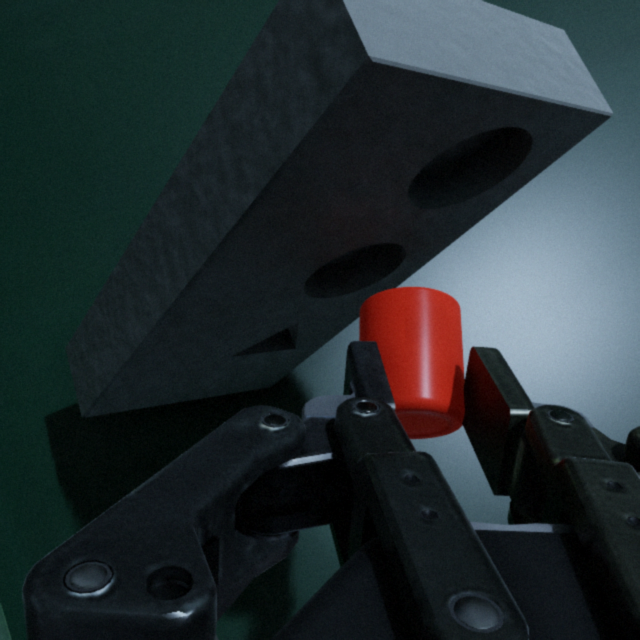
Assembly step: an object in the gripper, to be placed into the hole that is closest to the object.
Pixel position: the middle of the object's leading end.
(409,310)

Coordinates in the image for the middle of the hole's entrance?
(355,272)

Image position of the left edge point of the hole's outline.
(305,293)

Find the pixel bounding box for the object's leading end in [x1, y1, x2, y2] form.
[359, 285, 460, 332]

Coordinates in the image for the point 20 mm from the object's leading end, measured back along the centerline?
(411,373)

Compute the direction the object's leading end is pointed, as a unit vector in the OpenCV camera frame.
[0.04, -0.89, 0.45]

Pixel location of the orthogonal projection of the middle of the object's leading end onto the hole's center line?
(377,328)

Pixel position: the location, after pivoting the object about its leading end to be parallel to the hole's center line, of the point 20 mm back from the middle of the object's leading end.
(435,372)

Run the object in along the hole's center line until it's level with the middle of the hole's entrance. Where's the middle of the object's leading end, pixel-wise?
(385,253)

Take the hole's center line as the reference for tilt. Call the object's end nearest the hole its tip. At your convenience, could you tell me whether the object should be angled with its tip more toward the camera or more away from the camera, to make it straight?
Toward

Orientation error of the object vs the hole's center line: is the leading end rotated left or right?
right

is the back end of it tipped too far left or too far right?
left

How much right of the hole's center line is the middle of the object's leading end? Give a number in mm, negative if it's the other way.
10.8

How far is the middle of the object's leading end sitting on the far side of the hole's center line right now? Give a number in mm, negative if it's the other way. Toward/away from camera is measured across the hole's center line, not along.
-5.1

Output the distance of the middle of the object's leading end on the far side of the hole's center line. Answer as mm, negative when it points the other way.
-5.1
